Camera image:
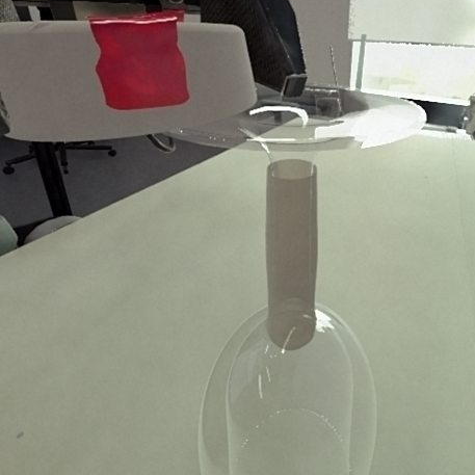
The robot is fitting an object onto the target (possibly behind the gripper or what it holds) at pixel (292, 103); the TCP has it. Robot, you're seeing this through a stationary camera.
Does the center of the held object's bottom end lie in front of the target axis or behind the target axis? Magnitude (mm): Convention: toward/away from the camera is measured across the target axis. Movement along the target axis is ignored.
12.6 mm in front

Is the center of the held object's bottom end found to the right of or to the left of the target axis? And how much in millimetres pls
30.4 mm left

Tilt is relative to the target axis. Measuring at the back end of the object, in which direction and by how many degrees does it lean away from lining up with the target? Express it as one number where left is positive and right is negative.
+4°
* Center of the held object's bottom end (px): [151, 107]
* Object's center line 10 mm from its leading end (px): [138, 53]
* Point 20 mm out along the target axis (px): [292, 24]
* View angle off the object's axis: 79 deg
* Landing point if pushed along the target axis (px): [152, 118]
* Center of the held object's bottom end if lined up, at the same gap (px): [292, 95]
